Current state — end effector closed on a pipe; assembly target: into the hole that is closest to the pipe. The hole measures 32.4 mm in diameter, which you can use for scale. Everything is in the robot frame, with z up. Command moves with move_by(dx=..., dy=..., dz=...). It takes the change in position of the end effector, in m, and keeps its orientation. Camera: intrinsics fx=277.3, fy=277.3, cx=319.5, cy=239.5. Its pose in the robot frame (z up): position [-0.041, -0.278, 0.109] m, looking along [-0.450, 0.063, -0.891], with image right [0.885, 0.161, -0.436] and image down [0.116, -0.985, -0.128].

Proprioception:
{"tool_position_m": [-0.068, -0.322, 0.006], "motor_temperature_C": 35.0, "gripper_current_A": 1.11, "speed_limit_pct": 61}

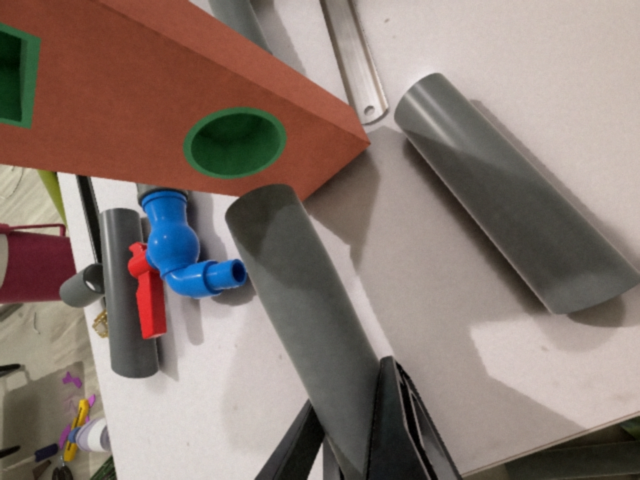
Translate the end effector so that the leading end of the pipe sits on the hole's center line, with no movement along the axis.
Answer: move_by(dx=0.006, dy=0.004, dz=0.014)

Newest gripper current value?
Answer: 1.11 A
